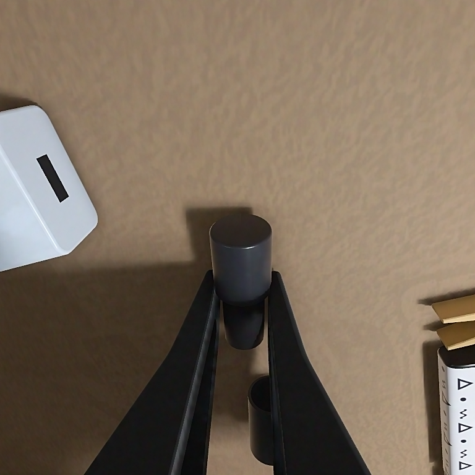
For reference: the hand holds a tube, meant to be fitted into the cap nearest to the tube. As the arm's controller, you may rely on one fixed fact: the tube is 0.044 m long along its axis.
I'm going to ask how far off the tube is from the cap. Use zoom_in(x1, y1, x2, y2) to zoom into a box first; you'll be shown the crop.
zoom_in(100, 205, 370, 475)
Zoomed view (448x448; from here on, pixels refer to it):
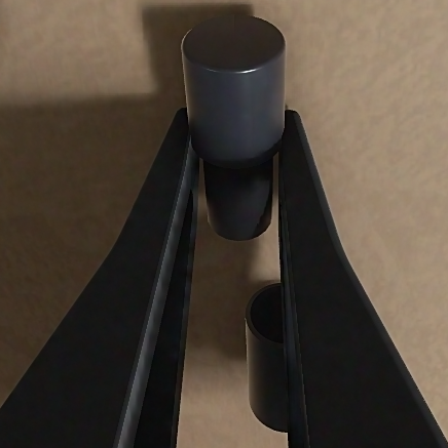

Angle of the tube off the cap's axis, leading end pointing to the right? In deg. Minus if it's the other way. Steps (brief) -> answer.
Leading end at x=239, y=214
30 mm back along its center line: x=235, y=102
If it were straight, that would be at x=234, y=89
The difference has a component of 1.9 px to the right
At about 5.45 px/mm, that's 1.9 / 5.45 = 0.3 mm
Its tail end leans asin(0.3 / 30) = 1° that way, so its leading end points to the left
Answer: -1

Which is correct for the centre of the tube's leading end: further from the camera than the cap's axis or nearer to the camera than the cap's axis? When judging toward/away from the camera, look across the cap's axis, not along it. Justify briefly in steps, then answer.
Leading end at x=239, y=214, cap at x=285, y=313
Gap along the axis ≈ 25.1 mm
Pushed straight in, it lands at x=243, y=299
Its miss has a component of 13.3 px further from the camera
Scale that way ≈ 3.66 px/mm
Offset = 13.3 / 3.66 = 3.6 mm
Answer: Further

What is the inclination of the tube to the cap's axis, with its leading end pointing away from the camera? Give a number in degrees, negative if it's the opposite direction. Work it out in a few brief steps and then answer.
If it were straight, the tube would be seen about 49° from end-on
It's seen about 40° from end-on
Its tail end leans 49 - 40 = 9° nearer to the camera, so its leading end points further from the camera
Answer: 9
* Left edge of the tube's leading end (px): x=207, y=214
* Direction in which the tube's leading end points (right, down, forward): [0.04, 0.82, 0.57]
